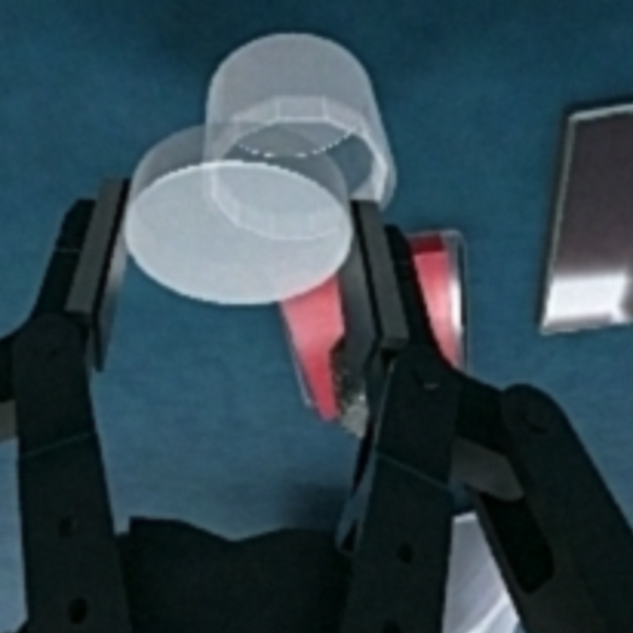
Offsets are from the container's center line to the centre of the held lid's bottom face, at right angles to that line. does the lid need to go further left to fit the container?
no

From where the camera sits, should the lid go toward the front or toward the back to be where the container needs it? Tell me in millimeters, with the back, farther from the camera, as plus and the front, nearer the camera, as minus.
+4.7 mm

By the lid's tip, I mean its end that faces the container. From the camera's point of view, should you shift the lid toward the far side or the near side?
The far side

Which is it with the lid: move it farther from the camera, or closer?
Move it farther from the camera, 4.7 mm.
